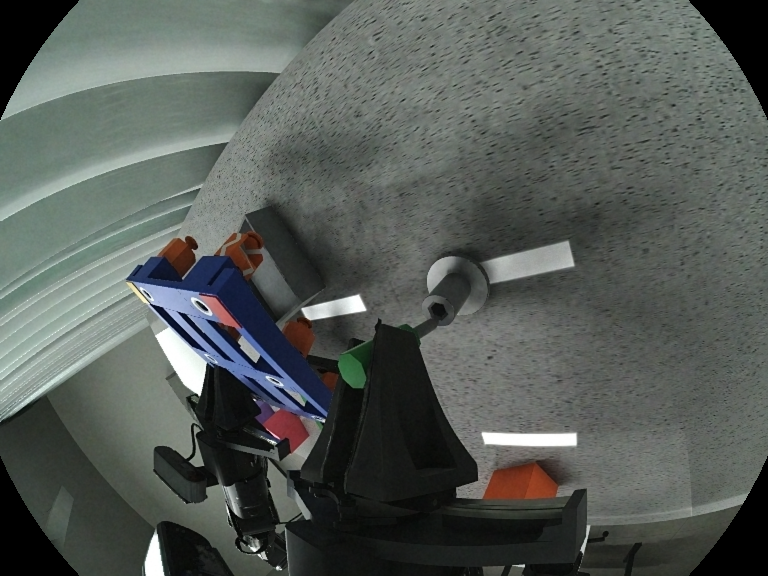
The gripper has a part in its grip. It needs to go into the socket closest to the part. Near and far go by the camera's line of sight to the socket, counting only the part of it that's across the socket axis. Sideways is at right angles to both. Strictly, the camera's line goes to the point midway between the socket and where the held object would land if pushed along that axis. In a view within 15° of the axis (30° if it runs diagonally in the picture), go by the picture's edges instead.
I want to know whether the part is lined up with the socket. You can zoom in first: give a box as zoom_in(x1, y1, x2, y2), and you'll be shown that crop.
zoom_in(390, 270, 490, 370)
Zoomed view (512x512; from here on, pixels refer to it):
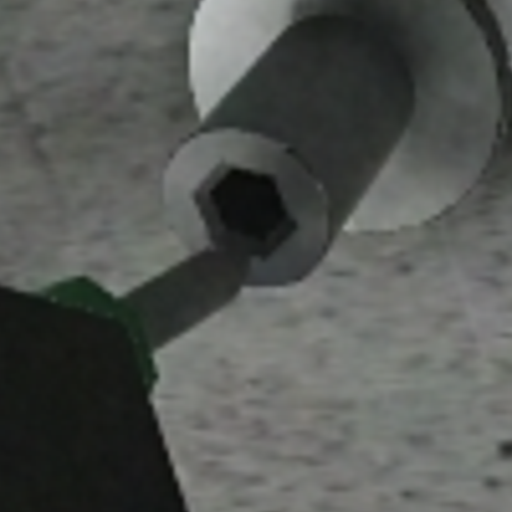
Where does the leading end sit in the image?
(243, 259)
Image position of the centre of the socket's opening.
(244, 210)
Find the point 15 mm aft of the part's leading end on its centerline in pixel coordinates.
(176, 301)
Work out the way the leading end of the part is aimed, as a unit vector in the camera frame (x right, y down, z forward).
[0.63, -0.21, 0.75]
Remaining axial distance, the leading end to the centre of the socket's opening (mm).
4 mm
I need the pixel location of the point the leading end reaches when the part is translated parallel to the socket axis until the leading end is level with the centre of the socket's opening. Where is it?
(257, 240)
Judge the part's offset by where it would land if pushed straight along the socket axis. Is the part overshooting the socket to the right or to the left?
right
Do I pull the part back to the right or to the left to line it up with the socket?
left
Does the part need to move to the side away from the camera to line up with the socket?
No
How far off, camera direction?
2 mm too far from the camera.
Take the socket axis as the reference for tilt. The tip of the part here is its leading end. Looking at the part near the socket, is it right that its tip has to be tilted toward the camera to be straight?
Yes
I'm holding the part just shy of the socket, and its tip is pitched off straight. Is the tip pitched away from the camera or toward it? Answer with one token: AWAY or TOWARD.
AWAY
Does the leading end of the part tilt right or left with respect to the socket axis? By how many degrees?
12.0 deg right
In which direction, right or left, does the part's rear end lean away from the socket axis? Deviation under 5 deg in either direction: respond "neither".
Left
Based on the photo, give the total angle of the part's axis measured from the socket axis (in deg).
13.9
